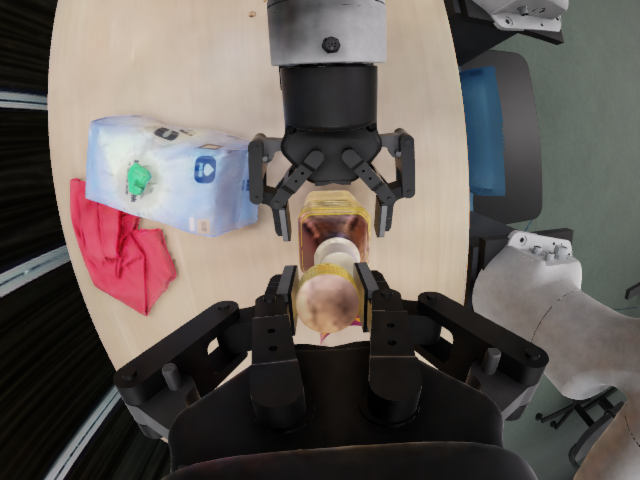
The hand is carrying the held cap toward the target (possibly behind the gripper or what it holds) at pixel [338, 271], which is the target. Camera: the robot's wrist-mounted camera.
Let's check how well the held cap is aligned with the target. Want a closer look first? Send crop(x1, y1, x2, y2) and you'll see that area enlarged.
crop(280, 240, 410, 370)
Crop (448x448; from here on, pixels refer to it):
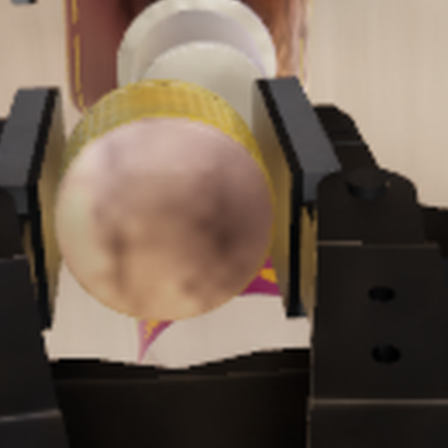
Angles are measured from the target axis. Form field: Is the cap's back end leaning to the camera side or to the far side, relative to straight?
The back end leans 9° to the camera side.
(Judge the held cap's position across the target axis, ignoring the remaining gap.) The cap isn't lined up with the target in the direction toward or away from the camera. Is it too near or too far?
Too far
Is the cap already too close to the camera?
No
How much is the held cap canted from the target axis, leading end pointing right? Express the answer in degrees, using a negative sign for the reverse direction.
-1
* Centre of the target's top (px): (203, 109)
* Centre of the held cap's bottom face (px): (161, 176)
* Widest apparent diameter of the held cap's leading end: 200 px
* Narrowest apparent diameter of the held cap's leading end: 189 px
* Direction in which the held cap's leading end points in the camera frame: [0.00, -0.12, 0.99]
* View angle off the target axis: 22°
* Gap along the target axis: 21.0 mm
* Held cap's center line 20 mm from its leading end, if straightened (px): (163, 238)
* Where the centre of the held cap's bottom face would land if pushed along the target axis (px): (159, 125)
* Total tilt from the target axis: 9°
